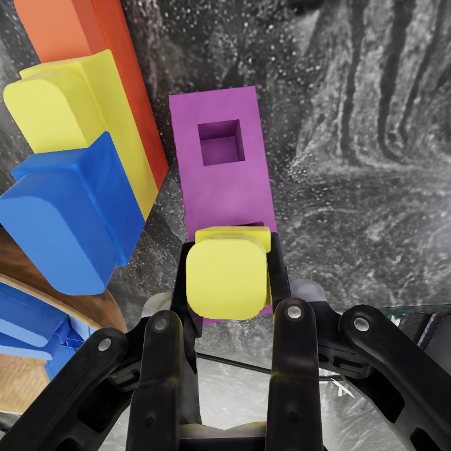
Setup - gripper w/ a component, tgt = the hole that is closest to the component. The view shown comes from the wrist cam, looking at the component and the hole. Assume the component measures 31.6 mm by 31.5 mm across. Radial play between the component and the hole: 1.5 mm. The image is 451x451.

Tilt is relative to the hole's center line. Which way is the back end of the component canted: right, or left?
It's canted left.
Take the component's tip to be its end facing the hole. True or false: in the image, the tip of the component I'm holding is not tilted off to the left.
True
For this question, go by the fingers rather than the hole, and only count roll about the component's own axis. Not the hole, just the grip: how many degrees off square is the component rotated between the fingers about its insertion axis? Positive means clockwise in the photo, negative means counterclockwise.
7°
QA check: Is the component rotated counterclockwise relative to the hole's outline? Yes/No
No
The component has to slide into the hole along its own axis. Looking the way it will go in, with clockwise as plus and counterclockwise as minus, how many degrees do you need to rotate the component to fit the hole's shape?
-8°
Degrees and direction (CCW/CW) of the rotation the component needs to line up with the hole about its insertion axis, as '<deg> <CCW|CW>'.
8 CCW
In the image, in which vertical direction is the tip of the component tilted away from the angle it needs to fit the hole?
Up
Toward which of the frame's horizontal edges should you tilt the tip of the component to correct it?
Toward the bottom edge
